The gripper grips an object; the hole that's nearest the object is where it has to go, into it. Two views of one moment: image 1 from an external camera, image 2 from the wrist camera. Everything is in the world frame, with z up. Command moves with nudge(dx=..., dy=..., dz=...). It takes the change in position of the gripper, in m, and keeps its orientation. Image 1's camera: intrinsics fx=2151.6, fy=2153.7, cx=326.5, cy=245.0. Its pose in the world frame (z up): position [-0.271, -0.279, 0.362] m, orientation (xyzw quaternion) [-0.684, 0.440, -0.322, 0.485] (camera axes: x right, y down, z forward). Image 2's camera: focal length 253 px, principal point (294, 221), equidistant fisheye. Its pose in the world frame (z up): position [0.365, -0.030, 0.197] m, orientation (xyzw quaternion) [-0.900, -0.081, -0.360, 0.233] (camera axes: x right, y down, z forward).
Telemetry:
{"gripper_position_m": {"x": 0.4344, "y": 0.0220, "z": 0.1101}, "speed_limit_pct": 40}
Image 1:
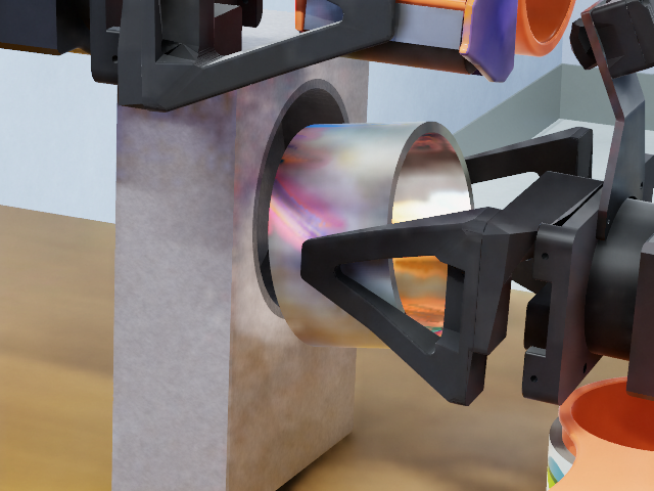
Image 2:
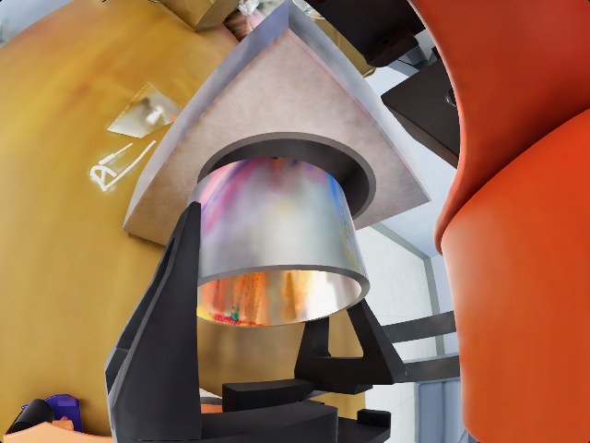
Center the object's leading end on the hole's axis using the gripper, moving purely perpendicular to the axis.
nudge(dx=0.0029, dy=0.0000, dz=0.0125)
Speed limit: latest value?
40%
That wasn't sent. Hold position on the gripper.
nudge(dx=0.0000, dy=0.0000, dz=0.0000)
